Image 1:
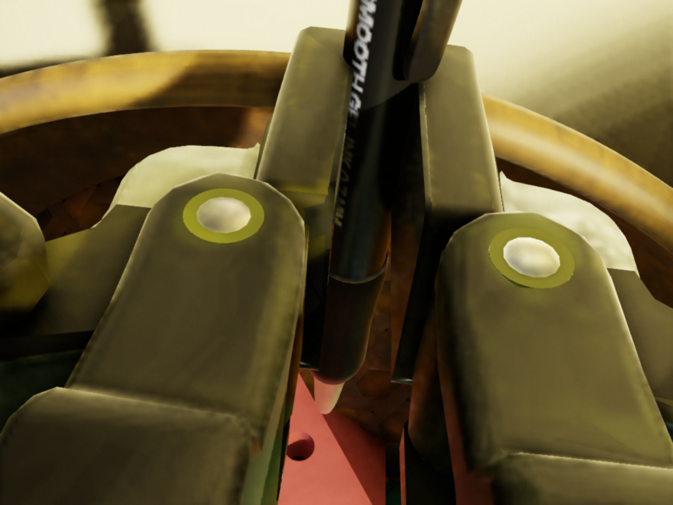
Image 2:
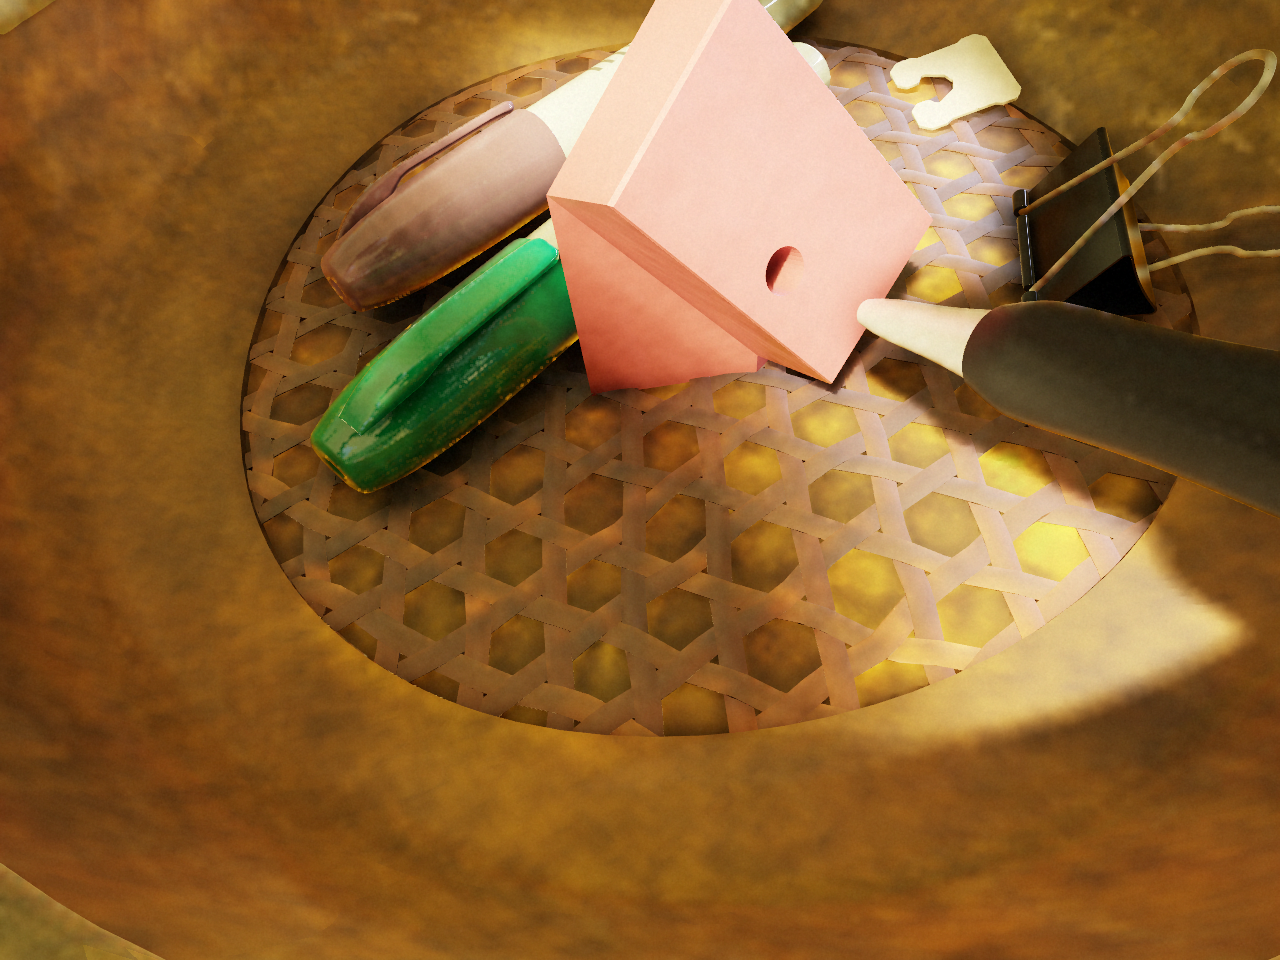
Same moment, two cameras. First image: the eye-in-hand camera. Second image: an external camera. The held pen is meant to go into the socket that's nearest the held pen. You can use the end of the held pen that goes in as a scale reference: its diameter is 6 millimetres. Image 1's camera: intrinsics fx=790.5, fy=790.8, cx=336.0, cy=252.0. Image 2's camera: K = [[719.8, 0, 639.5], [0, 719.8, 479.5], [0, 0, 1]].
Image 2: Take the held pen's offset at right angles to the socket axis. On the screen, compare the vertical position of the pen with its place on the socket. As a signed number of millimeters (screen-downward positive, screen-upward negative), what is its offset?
+2.4 mm
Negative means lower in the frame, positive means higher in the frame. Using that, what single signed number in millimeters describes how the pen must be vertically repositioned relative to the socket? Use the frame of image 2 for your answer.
+2.4 mm
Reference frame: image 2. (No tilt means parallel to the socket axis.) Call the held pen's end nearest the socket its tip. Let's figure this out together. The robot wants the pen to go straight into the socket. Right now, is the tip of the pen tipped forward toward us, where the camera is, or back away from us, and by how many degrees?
Back away from us, 2 degrees.
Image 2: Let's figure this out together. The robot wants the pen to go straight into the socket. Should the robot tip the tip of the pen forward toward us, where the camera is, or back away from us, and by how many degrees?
Forward toward us, 2 degrees.
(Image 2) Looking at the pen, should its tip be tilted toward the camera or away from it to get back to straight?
toward
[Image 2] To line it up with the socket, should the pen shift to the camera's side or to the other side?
the other side
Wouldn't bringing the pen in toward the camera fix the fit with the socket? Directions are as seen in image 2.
No
